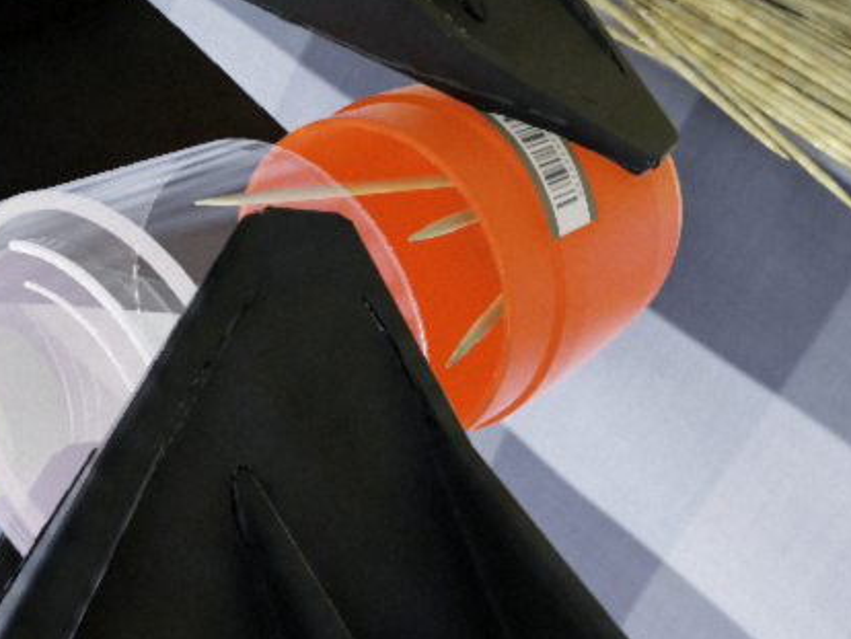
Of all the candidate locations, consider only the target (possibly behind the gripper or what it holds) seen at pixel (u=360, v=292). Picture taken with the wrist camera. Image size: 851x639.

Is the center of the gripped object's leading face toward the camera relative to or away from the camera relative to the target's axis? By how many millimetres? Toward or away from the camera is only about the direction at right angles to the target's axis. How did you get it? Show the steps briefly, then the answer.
Leading end at (268, 335), target at (360, 292)
Gap along the axis ≈ 14.7 mm
Pushed straight on, it lands at (344, 301)
Its miss has a component of 17.6 px away from the camera
Scale that way ≈ 5.7 px/mm
Offset = 17.6 / 5.7 = 3.1 mm
So: away, 3.1 mm
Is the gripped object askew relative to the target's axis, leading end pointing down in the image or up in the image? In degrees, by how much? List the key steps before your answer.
Leading end at (268, 335)
30 mm back along its center line: (77, 426)
If it were straight, that would be at (75, 421)
The difference has a component of 5.8 px down in the image
At about 9.56 px/mm, that's 5.8 / 9.56 = 0.6 mm
Its rear end leans asin(0.6 / 30) = 1° that way, so its leading end points up in the image
So: up, 1°
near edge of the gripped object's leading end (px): (407, 273)
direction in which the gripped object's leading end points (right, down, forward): [0.67, -0.35, 0.66]
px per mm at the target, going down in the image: 7.8
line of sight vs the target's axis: 43°
